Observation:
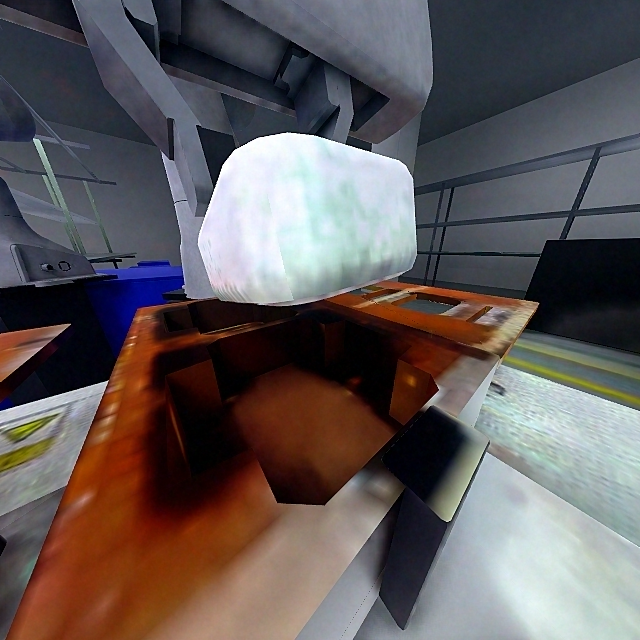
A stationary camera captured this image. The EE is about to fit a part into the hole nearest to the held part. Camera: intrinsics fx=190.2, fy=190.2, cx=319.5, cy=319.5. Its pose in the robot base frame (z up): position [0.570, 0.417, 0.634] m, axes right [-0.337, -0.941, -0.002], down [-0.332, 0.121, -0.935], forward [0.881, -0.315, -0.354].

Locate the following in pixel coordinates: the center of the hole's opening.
(303, 358)
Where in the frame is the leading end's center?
(300, 289)
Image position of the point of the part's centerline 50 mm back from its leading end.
(270, 147)
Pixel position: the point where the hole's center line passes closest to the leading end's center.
(301, 295)
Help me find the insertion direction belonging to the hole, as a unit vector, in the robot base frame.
[0.00, 0.00, -1.00]
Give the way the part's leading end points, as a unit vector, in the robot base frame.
[-0.15, -0.14, -0.98]
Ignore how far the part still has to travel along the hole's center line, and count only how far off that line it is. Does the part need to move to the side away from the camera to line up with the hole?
No
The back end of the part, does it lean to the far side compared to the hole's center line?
Yes
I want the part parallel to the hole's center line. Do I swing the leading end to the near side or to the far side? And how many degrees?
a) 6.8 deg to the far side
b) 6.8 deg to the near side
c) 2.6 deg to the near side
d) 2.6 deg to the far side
a
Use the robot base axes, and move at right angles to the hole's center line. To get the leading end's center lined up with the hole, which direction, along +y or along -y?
+y
